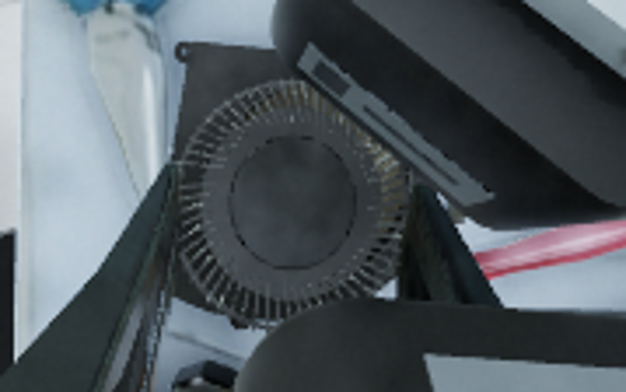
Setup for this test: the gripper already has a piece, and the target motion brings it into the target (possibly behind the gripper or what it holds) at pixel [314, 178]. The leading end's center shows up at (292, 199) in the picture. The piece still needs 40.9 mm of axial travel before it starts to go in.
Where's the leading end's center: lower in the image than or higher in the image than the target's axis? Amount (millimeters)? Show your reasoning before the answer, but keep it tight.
Leading end at (292, 199), target at (314, 178)
Gap along the axis ≈ 40.9 mm
Pushed straight in, it lands at (305, 168)
Its miss has a component of 9.3 px up in the image
Scale that way ≈ 3.18 px/mm
Offset = 9.3 / 3.18 = 2.9 mm
So: 2.9 mm higher
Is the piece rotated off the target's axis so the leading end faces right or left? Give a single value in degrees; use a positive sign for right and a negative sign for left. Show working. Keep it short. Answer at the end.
Leading end at (292, 199)
10 mm back along its center line: (294, 202)
If it were straight, that would be at (287, 209)
The difference has a component of 6.8 px right
At about 4.28 px/mm, that's 6.8 / 4.28 = 1.6 mm
Its back end leans asin(1.6 / 10) = 9° that way, so its leading end points left
So: -9
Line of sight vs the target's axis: 12°
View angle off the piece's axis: 5°
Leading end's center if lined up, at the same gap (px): (303, 211)
